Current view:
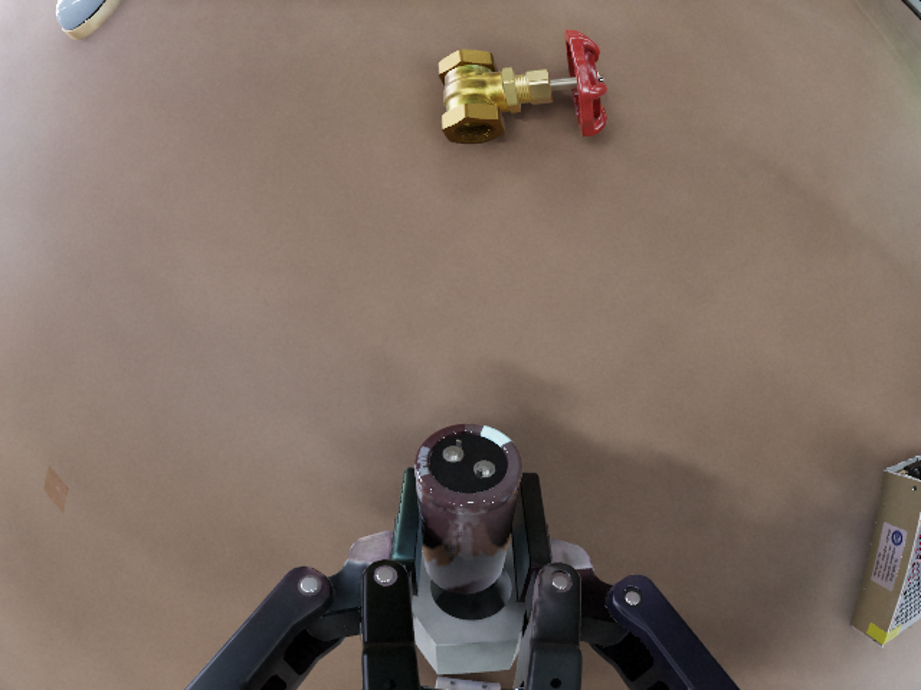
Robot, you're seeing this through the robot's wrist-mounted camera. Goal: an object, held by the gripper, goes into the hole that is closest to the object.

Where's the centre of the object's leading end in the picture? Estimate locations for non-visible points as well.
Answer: [464, 559]

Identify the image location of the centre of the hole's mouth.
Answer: [471, 585]

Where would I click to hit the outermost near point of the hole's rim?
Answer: [469, 620]

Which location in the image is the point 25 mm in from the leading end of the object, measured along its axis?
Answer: [465, 526]

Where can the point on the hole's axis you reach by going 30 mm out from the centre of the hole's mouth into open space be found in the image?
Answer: [473, 540]

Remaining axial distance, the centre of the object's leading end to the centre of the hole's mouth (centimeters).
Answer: 0.97 cm

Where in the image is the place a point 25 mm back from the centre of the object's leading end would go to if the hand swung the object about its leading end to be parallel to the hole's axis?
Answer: [465, 518]

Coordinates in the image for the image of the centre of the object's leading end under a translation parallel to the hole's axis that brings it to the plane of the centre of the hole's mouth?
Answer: [463, 573]

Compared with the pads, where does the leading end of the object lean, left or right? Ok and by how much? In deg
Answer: 1.6 degrees right

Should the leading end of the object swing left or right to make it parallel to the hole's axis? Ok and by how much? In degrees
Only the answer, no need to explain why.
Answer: 0.5 degrees right

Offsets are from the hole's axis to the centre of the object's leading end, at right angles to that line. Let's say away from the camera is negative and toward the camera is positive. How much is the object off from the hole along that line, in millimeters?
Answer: -5.7 mm

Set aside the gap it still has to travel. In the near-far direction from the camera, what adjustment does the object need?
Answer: Move it nearer the camera.

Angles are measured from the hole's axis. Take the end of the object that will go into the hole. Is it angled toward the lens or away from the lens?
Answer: Away from the lens

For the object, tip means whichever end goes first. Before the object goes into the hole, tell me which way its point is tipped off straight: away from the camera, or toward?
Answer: Away
